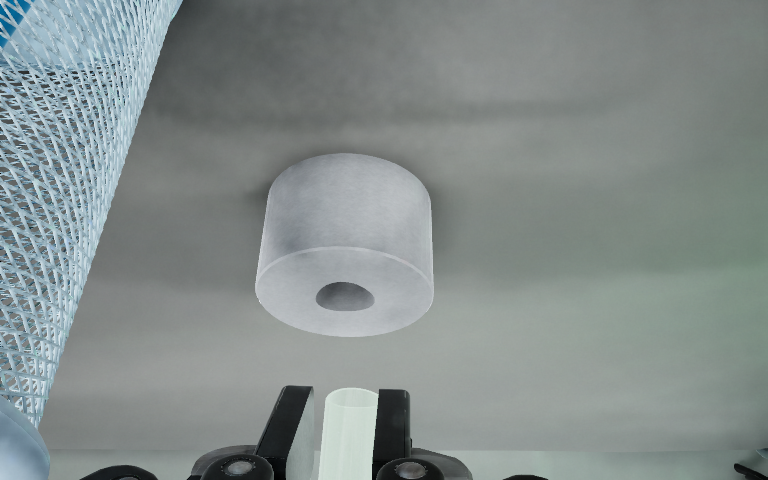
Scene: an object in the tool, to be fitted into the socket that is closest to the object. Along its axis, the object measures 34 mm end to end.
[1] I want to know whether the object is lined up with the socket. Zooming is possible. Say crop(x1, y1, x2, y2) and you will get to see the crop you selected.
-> crop(230, 190, 500, 460)
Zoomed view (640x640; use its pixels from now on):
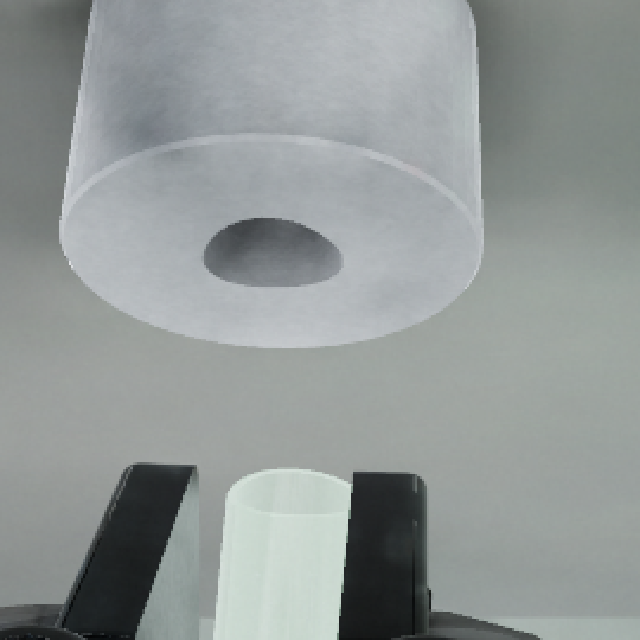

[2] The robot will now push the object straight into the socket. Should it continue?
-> No. Shift the object 4.0 mm to the left and 5.3 mm nearer to the camera. Then push it straight in.
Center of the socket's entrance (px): (271, 255)
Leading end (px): (296, 495)
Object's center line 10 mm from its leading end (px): (290, 589)
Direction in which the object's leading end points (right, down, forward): [0.04, -0.83, 0.55]
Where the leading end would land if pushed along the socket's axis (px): (305, 279)
